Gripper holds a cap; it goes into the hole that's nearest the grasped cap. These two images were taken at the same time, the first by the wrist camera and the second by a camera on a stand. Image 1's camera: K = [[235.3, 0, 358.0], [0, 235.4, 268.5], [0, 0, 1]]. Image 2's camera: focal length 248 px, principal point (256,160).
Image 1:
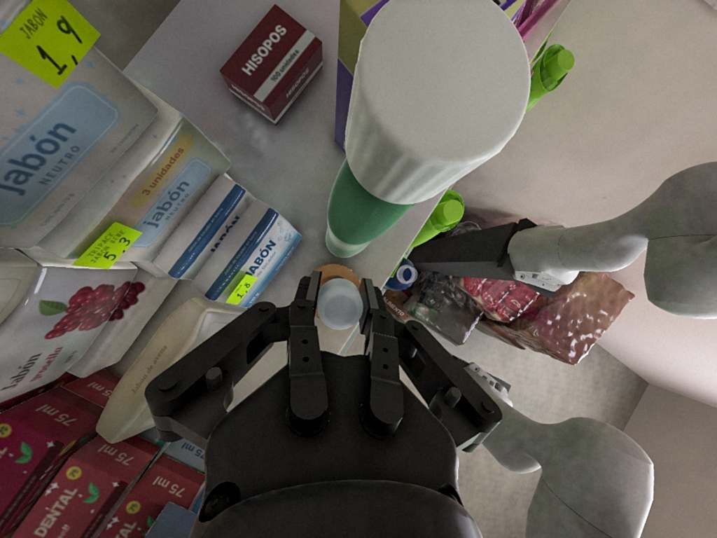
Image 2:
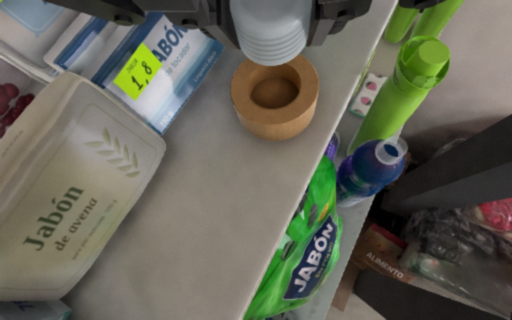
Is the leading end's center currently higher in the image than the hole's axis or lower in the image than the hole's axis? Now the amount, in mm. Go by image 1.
0.4 mm higher
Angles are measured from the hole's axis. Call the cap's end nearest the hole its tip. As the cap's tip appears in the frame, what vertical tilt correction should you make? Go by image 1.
Tip tilted down
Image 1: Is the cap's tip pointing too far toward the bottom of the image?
No
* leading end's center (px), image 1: (338,298)
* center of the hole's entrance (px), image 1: (333,292)
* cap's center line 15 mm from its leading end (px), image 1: (339,305)
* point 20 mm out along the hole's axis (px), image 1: (334,295)
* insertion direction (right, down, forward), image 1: [-0.15, -0.02, 0.99]
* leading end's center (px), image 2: (272,32)
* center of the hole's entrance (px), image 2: (273,84)
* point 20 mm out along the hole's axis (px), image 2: (271,60)
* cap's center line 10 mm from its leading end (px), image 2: (271,16)
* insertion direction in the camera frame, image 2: [0.12, 0.31, 0.94]
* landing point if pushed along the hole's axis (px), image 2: (276,83)
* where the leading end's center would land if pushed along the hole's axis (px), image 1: (335,292)
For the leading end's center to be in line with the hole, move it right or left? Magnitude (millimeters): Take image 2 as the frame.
1.9 mm left
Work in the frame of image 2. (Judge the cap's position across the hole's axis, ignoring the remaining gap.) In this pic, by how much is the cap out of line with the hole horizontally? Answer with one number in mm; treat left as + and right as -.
-1.9 mm
